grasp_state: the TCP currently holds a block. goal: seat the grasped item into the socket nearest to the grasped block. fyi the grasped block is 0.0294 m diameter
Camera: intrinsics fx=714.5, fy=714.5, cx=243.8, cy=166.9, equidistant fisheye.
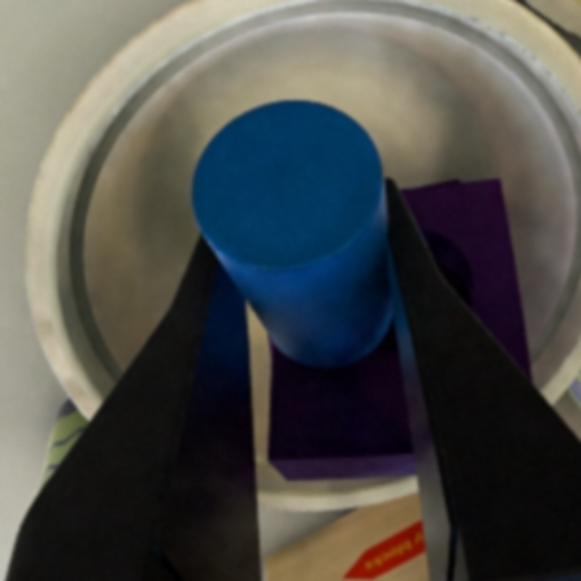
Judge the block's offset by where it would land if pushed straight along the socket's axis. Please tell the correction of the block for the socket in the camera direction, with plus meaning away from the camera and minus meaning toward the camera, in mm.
+1.6 mm
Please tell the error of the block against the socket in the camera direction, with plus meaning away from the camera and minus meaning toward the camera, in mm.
-1.6 mm
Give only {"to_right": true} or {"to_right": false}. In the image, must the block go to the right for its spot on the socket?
{"to_right": true}
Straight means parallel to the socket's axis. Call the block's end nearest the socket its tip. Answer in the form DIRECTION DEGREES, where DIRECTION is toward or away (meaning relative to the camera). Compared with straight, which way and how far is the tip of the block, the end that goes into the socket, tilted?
away 7
